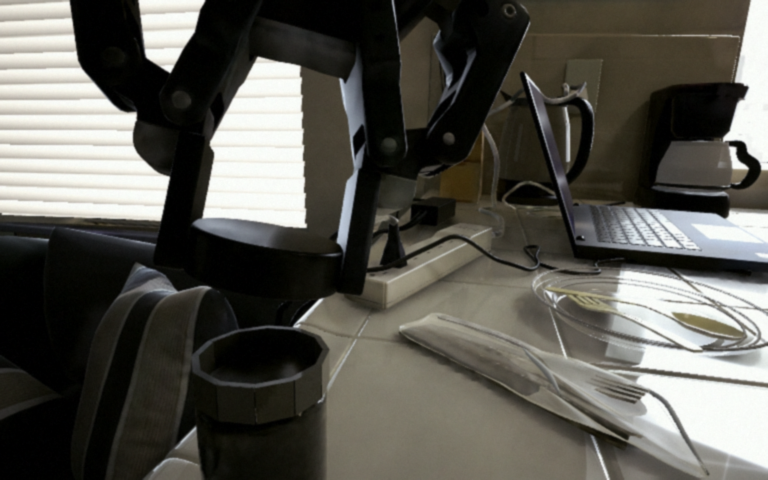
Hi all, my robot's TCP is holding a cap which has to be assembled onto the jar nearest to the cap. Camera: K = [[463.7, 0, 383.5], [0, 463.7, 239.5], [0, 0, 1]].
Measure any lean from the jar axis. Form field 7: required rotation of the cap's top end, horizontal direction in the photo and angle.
Left, 12°
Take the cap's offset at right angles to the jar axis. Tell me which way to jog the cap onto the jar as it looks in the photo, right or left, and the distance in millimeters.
Left, 1.2 millimeters
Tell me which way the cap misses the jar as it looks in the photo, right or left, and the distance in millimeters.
Right, 1.2 millimeters
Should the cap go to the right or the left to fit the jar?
It should go to the left.
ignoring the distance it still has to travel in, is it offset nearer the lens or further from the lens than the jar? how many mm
further from the lens, 6.7 mm
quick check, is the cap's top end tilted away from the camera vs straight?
yes
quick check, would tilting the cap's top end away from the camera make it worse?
yes
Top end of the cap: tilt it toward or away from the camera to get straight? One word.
toward
